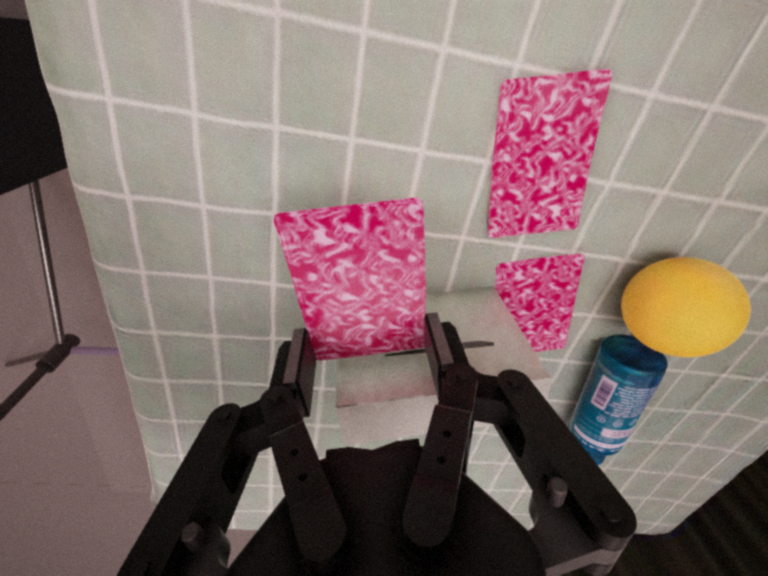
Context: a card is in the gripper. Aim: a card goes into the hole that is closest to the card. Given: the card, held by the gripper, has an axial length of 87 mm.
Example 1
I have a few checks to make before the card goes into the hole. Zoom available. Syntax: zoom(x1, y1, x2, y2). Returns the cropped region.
zoom(210, 70, 610, 470)
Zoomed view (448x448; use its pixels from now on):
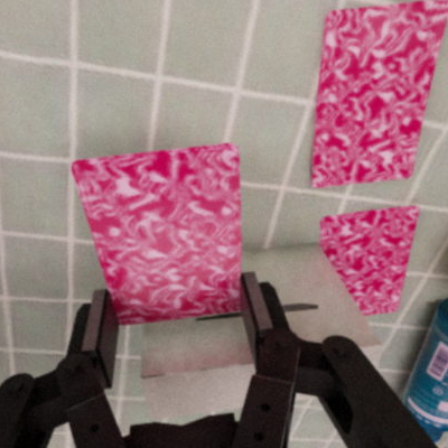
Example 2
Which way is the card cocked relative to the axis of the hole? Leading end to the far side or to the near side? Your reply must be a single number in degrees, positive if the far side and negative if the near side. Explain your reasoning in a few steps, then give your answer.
Leading end at (180, 318)
50 mm back along its center line: (168, 236)
If it were straight, that would be at (166, 227)
The difference has a component of 8.6 px to the near side
At about 1.36 px/mm, that's 8.6 / 1.36 = 6.3 mm
Its rear end leans asin(6.3 / 50) = 7° that way, so its leading end points to the far side
Answer: 7
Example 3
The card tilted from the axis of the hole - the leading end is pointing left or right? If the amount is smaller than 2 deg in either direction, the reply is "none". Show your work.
Leading end at (180, 318)
50 mm back along its center line: (168, 236)
If it were straight, that would be at (166, 227)
The difference has a component of 2.4 px right
At about 2.54 px/mm, that's 2.4 / 2.54 = 0.9 mm
Its rear end leans asin(0.9 / 50) = 1° that way, so its leading end points left
Answer: none
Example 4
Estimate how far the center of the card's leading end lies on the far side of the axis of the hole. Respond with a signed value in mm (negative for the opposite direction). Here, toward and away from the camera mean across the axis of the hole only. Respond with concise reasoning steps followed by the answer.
Leading end at (180, 318), hole at (256, 311)
Gap along the axis ≈ 11.7 mm
Pushed straight in, it lands at (183, 336)
Its miss has a component of 19.8 px to the near side
Scale that way ≈ 1.46 px/mm
Offset = 19.8 / 1.46 = 13.6 mm
Answer: -13.6
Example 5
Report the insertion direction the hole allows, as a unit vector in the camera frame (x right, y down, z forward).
[0.09, 0.83, 0.55]
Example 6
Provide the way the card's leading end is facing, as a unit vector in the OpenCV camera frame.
[0.07, 0.75, 0.65]
